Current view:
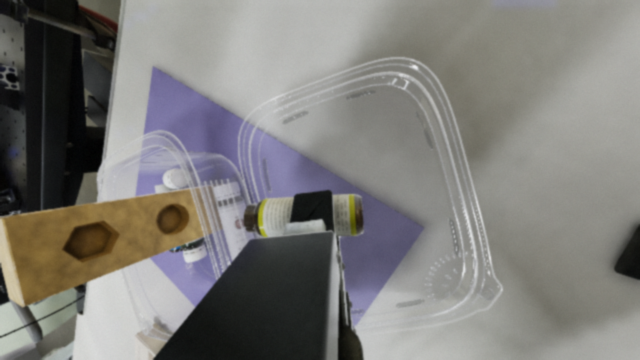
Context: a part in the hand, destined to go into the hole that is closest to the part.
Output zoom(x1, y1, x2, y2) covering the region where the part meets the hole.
zoom(100, 70, 390, 360)
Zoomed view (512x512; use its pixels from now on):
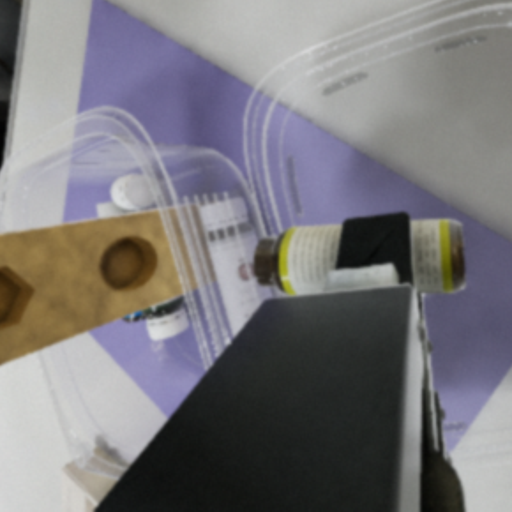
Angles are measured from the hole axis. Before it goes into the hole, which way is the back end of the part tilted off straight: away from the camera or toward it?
The back end is tilted 15° away from the camera.
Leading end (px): [267, 261]
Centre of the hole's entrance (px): [130, 263]
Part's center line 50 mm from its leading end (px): [403, 256]
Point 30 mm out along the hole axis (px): [171, 263]
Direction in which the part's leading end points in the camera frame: [-0.98, 0.07, 0.18]
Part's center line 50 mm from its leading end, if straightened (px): [391, 261]
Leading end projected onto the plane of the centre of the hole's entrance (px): [130, 262]
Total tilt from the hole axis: 15 degrees
